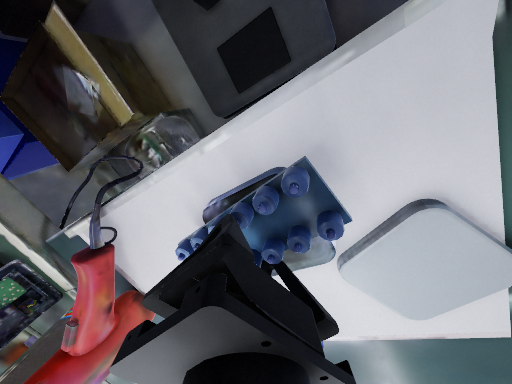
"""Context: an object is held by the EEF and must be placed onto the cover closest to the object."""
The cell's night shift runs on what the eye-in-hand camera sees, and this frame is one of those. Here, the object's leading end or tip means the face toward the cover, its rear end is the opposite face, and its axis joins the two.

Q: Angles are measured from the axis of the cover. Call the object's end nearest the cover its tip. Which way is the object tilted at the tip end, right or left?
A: Right
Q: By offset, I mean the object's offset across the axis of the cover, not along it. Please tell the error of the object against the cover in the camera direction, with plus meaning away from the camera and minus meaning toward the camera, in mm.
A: -13.7 mm
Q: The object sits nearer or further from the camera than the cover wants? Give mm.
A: Nearer, 13.7 mm.
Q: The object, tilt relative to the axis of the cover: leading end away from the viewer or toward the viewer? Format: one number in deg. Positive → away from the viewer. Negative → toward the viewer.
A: -1
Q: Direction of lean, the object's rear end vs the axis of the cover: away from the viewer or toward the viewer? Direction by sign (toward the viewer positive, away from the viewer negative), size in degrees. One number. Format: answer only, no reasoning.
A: -1
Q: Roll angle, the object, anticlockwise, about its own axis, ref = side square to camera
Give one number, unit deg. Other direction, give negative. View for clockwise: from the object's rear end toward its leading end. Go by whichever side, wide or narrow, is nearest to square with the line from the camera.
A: -29
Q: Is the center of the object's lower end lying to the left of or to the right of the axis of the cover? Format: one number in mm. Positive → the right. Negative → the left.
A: -16.4
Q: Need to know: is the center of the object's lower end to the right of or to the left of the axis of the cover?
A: Left
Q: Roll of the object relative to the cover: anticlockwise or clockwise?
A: Anticlockwise
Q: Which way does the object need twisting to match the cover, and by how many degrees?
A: Clockwise, 8°
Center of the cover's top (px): (265, 235)
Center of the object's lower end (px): (250, 231)
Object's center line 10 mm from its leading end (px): (247, 237)
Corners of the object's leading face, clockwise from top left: (180, 241), (305, 155), (351, 216), (217, 276)
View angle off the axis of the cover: 41 deg
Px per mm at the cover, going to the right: 0.9
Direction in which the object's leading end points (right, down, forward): [0.26, -0.46, 0.85]
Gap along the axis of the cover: 16.4 mm
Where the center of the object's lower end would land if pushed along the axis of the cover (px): (254, 221)
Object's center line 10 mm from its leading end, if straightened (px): (247, 237)
